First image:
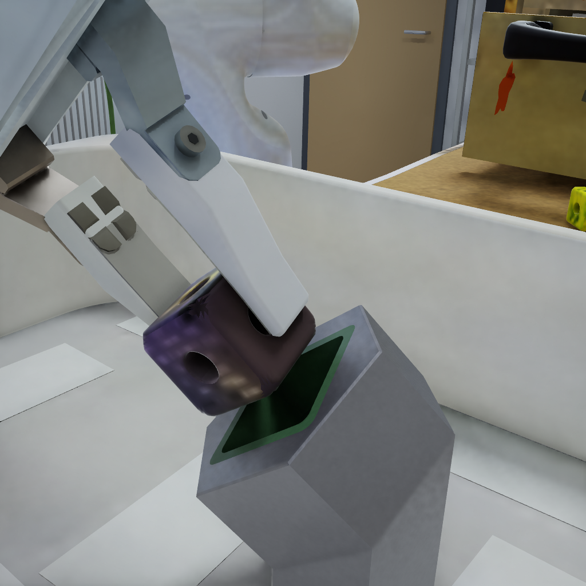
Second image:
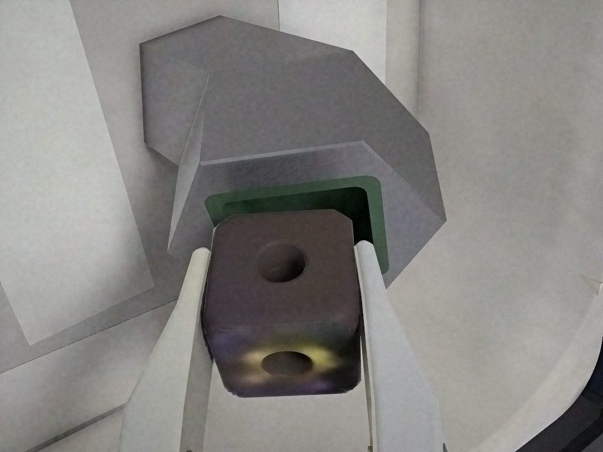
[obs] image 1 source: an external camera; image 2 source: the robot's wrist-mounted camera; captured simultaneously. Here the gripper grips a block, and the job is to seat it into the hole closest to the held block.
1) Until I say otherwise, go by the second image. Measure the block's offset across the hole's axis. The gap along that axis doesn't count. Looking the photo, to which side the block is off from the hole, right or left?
Left
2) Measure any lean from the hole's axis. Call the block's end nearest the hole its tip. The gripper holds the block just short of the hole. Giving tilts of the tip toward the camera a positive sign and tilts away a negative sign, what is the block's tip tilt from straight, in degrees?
-4°
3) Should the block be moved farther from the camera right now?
Yes
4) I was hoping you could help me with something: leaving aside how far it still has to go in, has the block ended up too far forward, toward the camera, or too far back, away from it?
forward
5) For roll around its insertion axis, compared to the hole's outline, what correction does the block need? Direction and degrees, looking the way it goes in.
Counterclockwise 5°
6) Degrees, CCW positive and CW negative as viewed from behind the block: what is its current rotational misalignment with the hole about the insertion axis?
-5°
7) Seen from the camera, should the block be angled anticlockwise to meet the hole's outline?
Yes
